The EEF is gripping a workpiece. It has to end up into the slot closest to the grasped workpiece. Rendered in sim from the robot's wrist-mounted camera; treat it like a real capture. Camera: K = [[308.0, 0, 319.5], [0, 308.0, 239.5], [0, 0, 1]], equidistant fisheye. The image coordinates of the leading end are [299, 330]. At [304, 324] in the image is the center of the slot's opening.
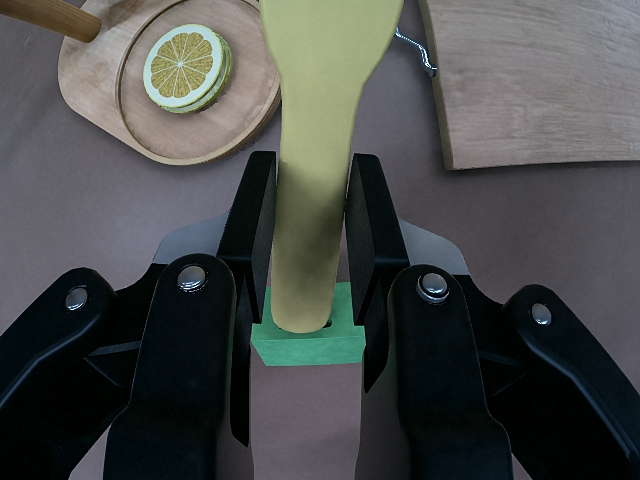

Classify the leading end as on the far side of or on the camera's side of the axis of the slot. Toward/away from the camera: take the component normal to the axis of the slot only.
Camera's side

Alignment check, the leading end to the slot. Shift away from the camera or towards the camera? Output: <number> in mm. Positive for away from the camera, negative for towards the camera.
3.9

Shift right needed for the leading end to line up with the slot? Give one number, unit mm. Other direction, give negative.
3.3

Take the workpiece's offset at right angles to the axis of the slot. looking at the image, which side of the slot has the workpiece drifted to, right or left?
left

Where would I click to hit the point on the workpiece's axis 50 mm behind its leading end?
[305, 258]

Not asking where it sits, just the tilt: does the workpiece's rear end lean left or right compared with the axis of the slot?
Right

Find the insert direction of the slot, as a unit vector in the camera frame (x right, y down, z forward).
[0.10, 0.71, 0.70]

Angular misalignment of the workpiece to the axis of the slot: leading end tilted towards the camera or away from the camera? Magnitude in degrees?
Away, 4°

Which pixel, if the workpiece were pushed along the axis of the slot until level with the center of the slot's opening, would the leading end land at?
[300, 333]

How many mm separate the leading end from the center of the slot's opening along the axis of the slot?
2.5 mm

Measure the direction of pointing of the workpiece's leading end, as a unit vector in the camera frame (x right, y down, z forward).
[-0.10, 0.70, 0.71]
